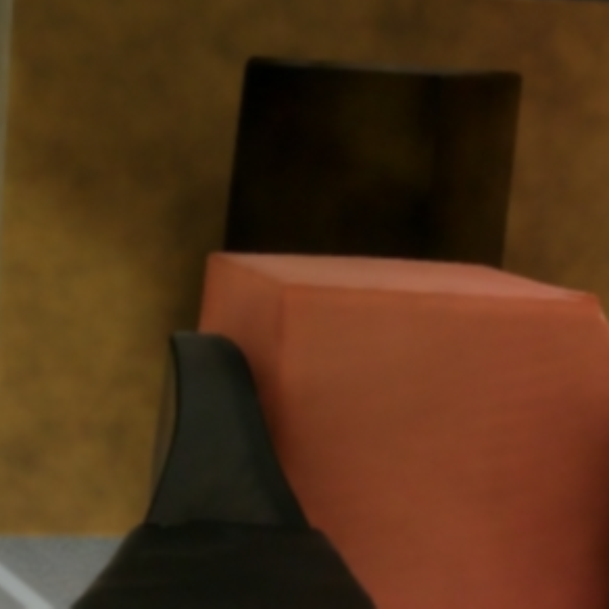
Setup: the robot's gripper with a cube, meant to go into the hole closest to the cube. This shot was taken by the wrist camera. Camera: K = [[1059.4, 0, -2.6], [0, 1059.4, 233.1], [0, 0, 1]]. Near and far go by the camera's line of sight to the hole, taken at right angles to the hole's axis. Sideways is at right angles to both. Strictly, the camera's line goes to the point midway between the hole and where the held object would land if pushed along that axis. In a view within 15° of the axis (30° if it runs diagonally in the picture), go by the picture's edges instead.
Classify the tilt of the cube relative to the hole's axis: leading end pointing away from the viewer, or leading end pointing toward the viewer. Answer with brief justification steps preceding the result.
If it were straight, the cube would be seen about 28° from end-on
It's seen about 22° from end-on
Its back end leans 28 - 22 = 6° toward the viewer, so its leading end points away from the viewer
Answer: Away

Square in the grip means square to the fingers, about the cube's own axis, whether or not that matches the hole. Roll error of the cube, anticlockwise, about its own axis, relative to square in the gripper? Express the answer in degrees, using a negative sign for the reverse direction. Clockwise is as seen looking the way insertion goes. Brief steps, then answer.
Across its leading end, its midline runs from (319, 526) to (343, 255)
Square in the fingers, that would run from (318, 526) to (344, 255)
So it's rolled about 0°
Answer: 0
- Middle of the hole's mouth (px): (369, 207)
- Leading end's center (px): (330, 392)
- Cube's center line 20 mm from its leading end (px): (388, 435)
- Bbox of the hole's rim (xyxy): [216, 55, 523, 351]
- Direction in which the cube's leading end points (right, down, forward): [0.00, -0.09, 1.00]
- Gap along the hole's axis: 6.9 mm
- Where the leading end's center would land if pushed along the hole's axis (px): (310, 378)
